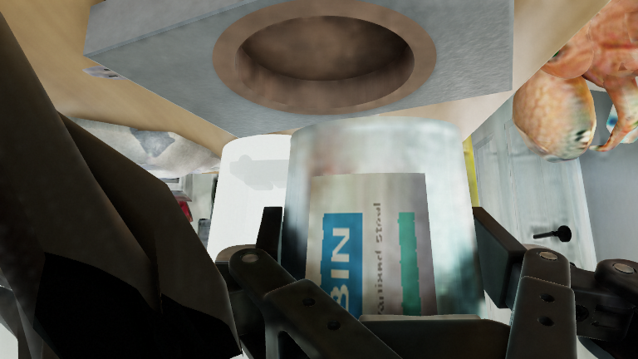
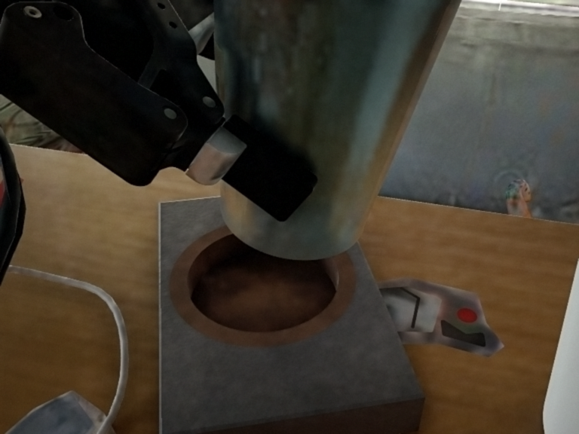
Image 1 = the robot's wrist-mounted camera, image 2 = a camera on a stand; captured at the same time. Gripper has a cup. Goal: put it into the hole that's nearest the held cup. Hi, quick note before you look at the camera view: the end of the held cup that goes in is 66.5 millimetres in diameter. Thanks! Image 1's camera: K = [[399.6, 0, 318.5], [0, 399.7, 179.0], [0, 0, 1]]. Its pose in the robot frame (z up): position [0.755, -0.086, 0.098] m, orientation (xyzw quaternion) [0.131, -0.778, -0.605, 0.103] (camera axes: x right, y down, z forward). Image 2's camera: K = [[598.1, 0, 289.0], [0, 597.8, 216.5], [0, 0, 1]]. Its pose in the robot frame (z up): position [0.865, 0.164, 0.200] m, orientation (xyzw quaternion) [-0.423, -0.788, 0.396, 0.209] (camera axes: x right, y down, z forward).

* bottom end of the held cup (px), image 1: [373, 136]
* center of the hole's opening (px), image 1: [324, 72]
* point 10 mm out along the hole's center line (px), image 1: [324, 96]
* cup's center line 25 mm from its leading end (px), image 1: [374, 200]
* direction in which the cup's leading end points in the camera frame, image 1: [-0.01, -1.00, 0.10]
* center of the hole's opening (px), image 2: [263, 274]
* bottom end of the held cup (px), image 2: [293, 210]
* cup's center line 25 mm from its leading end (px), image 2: [301, 164]
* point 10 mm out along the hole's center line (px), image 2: [262, 257]
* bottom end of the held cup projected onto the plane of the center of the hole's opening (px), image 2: [293, 250]
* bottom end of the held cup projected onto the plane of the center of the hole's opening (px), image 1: [371, 82]
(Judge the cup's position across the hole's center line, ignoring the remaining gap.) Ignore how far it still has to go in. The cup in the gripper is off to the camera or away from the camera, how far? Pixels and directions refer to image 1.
Away from the camera, 10.3 mm.
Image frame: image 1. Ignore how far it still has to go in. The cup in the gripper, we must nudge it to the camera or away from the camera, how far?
To the camera, 10.3 mm.
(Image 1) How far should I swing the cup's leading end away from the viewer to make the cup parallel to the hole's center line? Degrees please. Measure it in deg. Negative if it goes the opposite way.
9
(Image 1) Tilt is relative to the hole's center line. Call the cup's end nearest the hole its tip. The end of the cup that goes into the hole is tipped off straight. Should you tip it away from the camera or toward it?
away
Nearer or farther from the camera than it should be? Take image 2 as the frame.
farther
